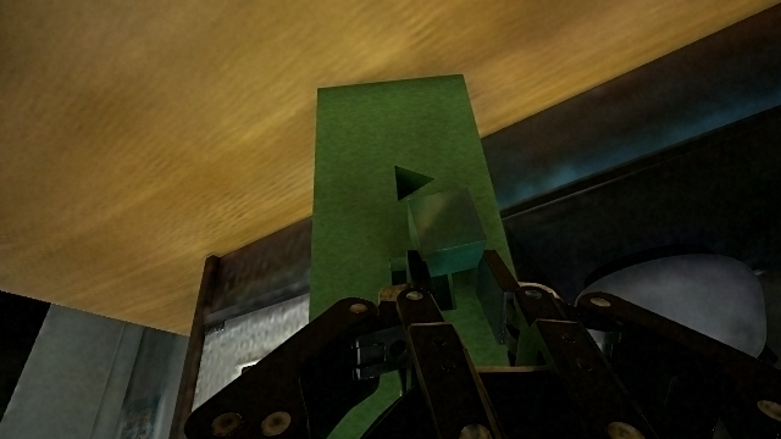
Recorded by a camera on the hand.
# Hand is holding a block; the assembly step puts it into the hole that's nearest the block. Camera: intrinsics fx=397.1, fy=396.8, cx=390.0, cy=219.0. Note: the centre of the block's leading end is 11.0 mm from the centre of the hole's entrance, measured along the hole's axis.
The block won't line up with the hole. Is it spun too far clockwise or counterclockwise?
It's spun 8° too far counterclockwise.
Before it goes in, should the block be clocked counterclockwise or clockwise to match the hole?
clockwise
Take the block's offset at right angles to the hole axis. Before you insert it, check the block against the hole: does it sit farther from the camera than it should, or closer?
Farther
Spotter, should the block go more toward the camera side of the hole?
Yes
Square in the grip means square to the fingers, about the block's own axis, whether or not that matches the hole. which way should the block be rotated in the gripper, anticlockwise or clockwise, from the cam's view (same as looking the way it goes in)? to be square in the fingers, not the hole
clockwise
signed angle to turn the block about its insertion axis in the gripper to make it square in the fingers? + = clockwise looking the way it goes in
+11°
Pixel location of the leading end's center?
(442, 247)
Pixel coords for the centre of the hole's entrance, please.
(421, 282)
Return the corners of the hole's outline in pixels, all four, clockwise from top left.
(389, 258), (447, 252), (457, 309), (393, 315)
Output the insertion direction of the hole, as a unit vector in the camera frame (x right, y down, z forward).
[0.06, 0.53, 0.85]
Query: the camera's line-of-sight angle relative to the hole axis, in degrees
23
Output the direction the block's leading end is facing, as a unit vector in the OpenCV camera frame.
[0.05, 0.51, 0.86]
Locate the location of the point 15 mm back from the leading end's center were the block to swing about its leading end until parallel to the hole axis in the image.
(444, 230)
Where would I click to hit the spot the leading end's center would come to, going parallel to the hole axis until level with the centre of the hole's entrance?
(441, 258)
